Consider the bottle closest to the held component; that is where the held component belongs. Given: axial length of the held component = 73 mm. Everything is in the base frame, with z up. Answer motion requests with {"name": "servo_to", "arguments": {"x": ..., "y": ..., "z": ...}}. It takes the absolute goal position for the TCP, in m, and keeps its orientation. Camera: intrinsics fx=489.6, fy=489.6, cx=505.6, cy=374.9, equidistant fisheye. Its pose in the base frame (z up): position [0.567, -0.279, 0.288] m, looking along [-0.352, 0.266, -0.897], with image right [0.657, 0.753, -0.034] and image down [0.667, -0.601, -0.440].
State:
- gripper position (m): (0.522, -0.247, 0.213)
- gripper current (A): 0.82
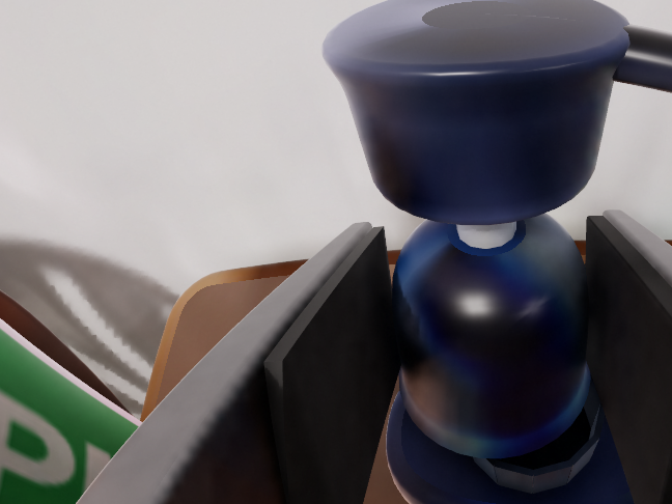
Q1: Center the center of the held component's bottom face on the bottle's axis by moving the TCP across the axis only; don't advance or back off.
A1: {"name": "servo_to", "arguments": {"x": 0.533, "y": -0.245, "z": 0.213}}
